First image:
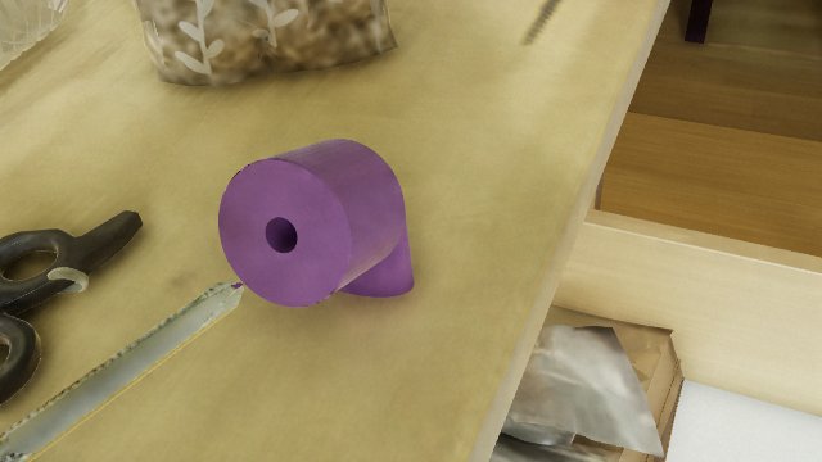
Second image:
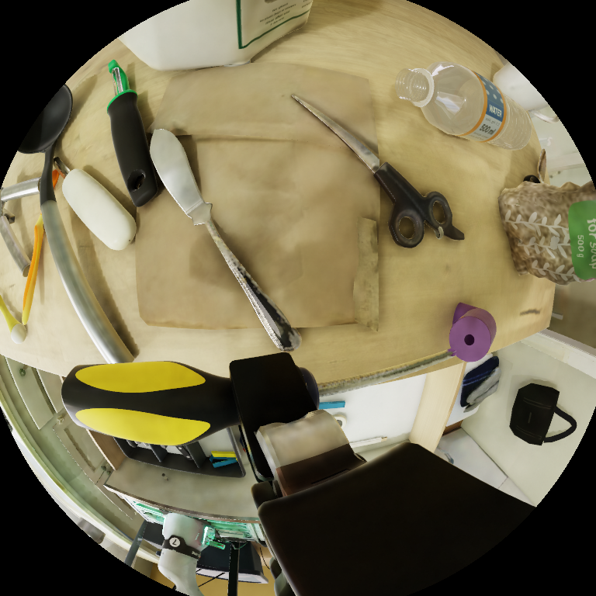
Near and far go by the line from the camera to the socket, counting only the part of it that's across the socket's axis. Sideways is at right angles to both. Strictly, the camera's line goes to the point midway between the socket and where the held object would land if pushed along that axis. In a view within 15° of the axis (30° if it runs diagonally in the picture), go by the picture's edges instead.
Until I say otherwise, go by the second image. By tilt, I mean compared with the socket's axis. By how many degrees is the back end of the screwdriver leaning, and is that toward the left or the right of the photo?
13°, toward the left.

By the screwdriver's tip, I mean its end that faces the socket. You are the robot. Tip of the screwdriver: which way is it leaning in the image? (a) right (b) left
a

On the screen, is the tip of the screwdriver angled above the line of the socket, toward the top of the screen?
No

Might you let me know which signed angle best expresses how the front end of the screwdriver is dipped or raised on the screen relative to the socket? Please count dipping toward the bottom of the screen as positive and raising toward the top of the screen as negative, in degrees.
+5°

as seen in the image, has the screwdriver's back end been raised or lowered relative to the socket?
it's been raised.

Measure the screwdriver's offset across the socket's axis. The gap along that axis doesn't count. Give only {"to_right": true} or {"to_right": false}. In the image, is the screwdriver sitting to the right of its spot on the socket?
{"to_right": false}

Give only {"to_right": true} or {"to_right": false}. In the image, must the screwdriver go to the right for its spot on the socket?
{"to_right": true}

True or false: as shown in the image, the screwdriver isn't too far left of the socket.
False

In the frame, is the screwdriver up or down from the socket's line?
It's down from the line in the frame.
